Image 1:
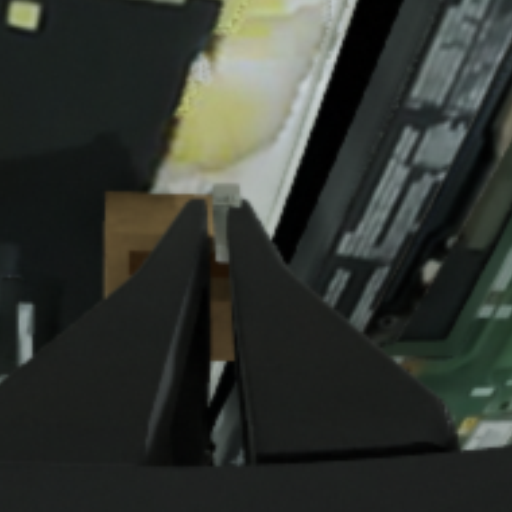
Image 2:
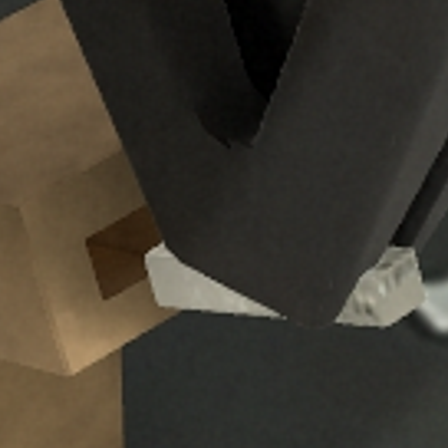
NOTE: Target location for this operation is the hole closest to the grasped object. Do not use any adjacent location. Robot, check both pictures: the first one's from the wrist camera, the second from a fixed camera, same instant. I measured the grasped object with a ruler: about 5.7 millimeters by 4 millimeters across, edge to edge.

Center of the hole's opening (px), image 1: (228, 265)
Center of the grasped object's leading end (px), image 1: (231, 252)
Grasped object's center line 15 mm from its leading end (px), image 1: (228, 212)
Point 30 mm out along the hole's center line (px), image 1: (251, 185)
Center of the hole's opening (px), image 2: (129, 250)
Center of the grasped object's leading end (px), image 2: (173, 264)
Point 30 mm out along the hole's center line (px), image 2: (399, 312)
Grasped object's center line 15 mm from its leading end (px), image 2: (330, 281)
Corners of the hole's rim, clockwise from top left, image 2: (83, 239), (154, 198), (173, 261), (103, 302)
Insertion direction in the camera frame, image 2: [-0.65, -0.19, 0.74]
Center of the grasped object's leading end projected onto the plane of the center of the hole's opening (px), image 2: (131, 254)
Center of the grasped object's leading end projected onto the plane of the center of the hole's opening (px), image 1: (228, 264)
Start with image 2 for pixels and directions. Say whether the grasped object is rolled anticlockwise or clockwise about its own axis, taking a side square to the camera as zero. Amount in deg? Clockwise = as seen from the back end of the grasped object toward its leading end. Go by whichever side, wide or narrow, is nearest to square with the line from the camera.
30° anticlockwise
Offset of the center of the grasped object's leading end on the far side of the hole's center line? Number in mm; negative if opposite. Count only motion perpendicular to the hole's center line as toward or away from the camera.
0.2
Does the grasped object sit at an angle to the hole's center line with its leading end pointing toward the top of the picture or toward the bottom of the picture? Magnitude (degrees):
5° down
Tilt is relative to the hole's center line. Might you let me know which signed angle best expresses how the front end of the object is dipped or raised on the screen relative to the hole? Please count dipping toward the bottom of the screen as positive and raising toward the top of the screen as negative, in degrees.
+5°
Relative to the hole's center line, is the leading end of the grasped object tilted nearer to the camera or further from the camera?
Nearer
